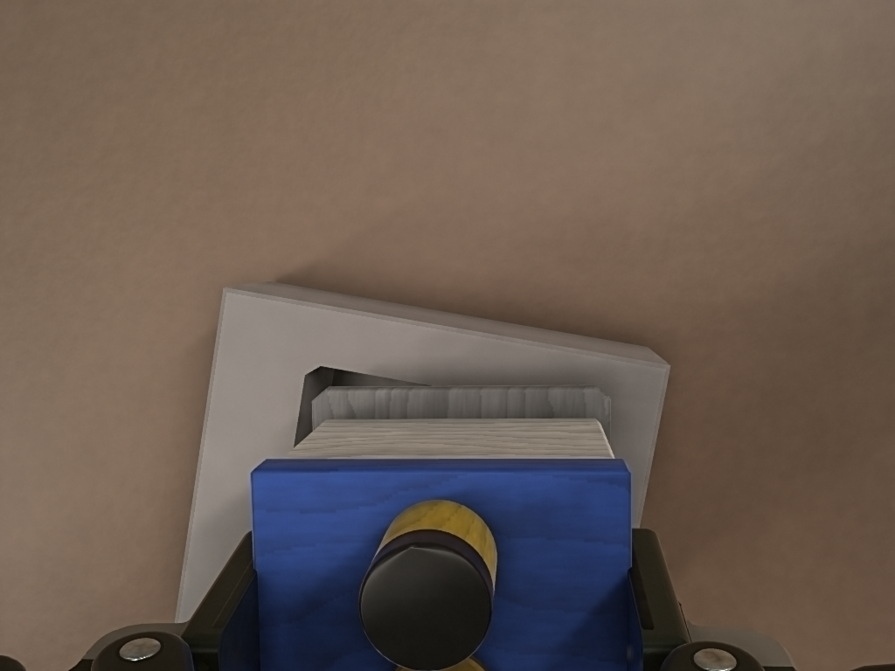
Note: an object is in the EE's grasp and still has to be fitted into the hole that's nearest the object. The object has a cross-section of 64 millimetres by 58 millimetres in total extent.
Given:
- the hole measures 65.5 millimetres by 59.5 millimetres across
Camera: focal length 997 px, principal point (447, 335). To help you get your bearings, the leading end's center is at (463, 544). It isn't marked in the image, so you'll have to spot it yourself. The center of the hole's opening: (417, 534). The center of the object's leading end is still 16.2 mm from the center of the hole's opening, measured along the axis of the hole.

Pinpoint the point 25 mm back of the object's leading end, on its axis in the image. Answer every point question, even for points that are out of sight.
(453, 586)

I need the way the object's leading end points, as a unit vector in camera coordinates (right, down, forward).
[0.08, -0.09, 0.99]

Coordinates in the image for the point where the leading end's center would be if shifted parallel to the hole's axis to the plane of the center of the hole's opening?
(467, 521)

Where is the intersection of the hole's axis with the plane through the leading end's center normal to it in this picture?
(408, 558)

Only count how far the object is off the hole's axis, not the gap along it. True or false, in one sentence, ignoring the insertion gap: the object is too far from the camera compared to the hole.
False, it is not too far from the camera.

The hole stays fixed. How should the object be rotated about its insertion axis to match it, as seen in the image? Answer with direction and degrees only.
clockwise 11 degrees

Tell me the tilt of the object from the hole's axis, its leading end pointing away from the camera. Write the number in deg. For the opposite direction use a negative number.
0
